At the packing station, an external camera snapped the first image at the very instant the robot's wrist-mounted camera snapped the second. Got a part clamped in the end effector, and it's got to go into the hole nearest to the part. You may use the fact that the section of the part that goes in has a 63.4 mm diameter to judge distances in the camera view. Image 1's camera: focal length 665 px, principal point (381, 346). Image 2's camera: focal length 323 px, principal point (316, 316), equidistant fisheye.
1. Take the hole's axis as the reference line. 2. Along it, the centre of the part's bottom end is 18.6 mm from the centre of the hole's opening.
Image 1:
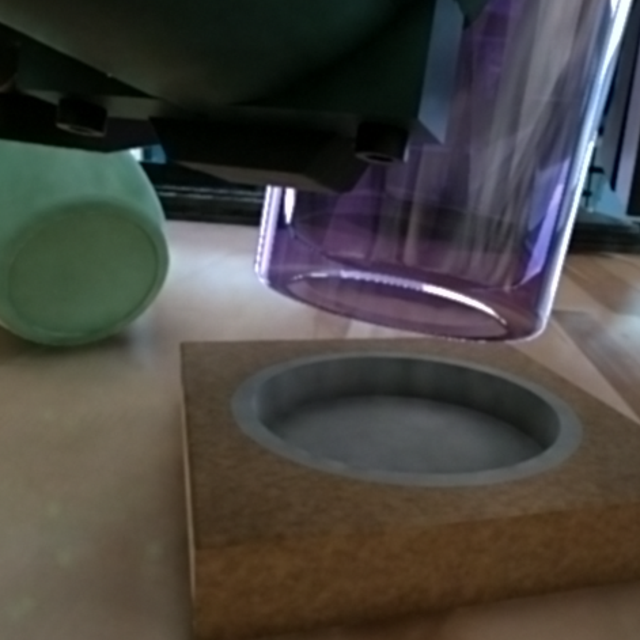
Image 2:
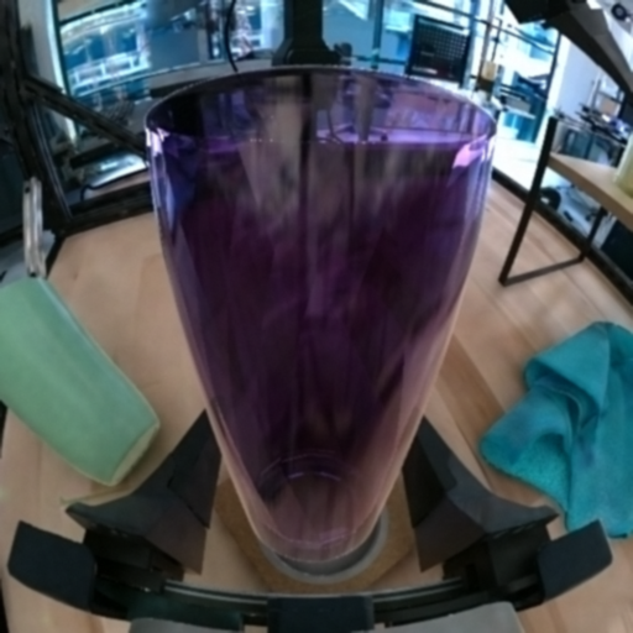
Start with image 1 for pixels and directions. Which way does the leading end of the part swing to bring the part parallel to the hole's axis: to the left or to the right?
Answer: right
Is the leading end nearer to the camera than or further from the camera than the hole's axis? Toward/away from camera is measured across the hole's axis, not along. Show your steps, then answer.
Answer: Leading end at (396, 309), hole at (406, 402)
Gap along the axis ≈ 18.6 mm
Pushed straight in, it lands at (390, 391)
Its miss has a component of 10.3 px further from the camera
Scale that way ≈ 1.64 px/mm
Offset = 10.3 / 1.64 = 6.3 mm
Answer: further
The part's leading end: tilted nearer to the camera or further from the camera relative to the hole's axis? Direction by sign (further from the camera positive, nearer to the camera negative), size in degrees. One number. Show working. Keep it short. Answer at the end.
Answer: If it were straight, the part would be seen about 77° from end-on
It's seen about 101° from end-on
Its tail end leans 101 - 77 = 24° further from the camera, so its leading end points nearer to the camera
Answer: -24
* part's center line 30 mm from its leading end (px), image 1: (424, 177)
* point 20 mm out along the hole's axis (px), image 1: (413, 311)
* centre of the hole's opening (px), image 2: (321, 520)
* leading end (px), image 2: (312, 507)
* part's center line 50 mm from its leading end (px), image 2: (313, 438)
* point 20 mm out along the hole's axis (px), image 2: (323, 516)
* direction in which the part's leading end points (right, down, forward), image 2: [-0.02, 0.92, 0.40]
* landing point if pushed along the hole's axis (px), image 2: (312, 512)
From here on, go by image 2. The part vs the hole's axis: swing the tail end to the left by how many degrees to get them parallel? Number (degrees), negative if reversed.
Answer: 0
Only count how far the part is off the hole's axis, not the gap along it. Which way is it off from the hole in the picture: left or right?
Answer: Left
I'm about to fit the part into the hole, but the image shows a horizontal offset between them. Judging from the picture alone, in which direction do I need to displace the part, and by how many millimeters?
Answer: Right, 5.3 mm.
